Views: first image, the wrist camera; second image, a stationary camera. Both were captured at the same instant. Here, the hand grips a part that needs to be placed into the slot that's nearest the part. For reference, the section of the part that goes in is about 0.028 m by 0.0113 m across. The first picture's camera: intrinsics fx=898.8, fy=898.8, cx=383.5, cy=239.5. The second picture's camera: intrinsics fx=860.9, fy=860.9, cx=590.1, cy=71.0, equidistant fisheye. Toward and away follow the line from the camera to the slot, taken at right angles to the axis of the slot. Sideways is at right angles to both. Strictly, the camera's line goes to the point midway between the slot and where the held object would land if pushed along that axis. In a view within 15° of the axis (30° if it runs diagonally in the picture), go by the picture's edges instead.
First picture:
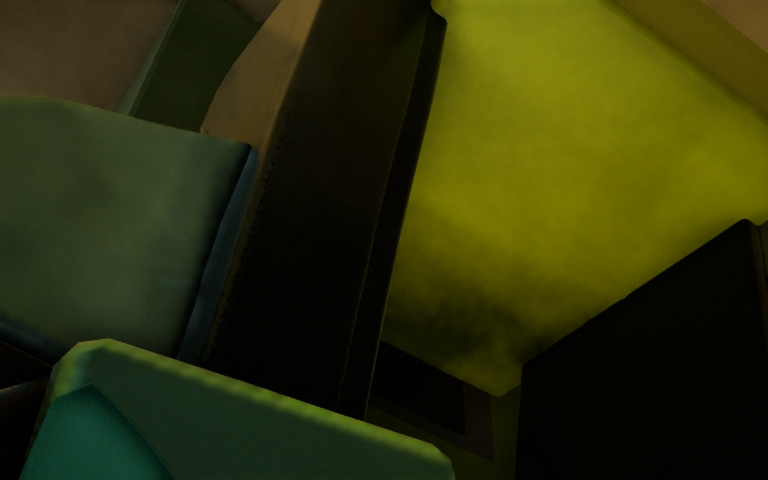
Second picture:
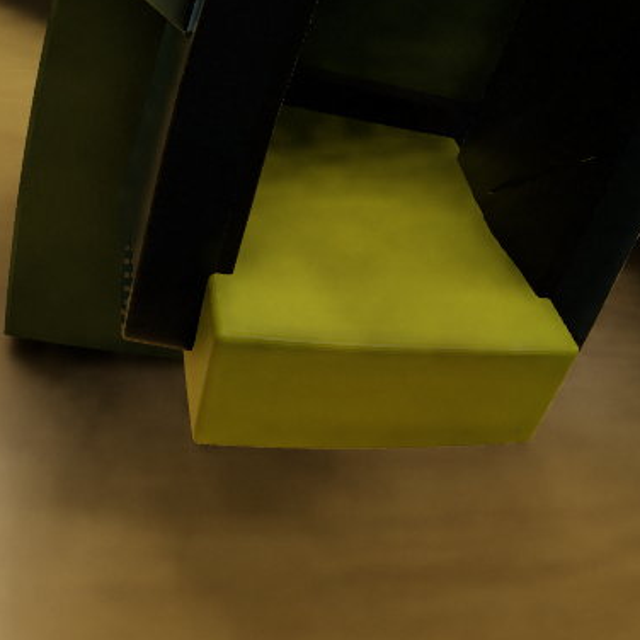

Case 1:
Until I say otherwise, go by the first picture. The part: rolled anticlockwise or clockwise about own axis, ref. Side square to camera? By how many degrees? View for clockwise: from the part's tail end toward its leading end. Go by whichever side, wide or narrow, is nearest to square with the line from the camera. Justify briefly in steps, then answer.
Across its leading end, its midline runs from (223, 205) to (495, 351)
Square to the camera, that would run from (258, 160) to (480, 407)
So it's rolled about 30° anticlockwise
So: anticlockwise, 30 degrees
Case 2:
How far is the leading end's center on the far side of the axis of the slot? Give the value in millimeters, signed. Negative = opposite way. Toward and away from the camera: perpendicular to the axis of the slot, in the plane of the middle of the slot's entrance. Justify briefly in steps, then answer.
The first picture: leading end at (368, 283), slot at (331, 315)
The second picture: leading end at (316, 158), slot at (309, 131)
Let g be the gap along the axis, d the offset away from the first picture's camera, and s the offset to the right in the first picture
s ≈ 0.4 mm
In the first picture it looks 4.0 mm out along the axis: 0.77 g + 0.63 d = 4.0
In the second picture it looks 0.0 mm across the axis (right is positive): -0.83 d - 0.55 s = 0.0
Solving: g = 5.4 mm, d = -0.3 mm
So: -0.3
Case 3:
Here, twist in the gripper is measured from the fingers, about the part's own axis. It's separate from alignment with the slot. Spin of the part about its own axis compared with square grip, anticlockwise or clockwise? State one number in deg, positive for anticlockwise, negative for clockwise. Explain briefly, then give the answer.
Across its leading end, its midline runs from (223, 205) to (495, 351)
Square in the fingers, that would run from (225, 200) to (495, 356)
So it's rolled about 3° anticlockwise
So: 3
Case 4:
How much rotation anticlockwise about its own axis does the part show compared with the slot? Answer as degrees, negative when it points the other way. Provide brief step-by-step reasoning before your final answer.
Across its leading end, its midline runs from (223, 205) to (495, 351)
Matched to the slot, that would run from (224, 203) to (495, 353)
So it's rolled about 1° anticlockwise
So: 1
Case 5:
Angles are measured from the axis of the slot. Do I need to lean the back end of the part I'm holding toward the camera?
No.
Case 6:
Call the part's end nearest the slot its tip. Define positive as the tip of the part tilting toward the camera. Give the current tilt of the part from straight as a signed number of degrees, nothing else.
-3
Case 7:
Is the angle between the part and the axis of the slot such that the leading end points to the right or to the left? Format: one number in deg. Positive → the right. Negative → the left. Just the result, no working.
-3
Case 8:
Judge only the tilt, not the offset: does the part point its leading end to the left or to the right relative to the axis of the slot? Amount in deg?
left, 3 degrees
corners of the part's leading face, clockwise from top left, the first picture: (236, 159), (493, 304), (496, 403), (209, 257)
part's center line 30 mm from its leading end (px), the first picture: (640, 37)
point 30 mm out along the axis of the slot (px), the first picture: (569, 71)
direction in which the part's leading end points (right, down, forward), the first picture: [-0.59, 0.55, 0.59]
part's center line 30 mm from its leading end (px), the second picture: (388, 376)
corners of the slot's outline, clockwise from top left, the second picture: (193, 51), (451, 109), (409, 196), (163, 152)
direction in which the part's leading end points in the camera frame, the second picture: [-0.42, -0.46, 0.78]
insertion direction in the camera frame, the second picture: [-0.40, -0.52, 0.75]
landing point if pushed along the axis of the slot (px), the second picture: (308, 127)
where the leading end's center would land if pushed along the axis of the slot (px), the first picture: (333, 319)
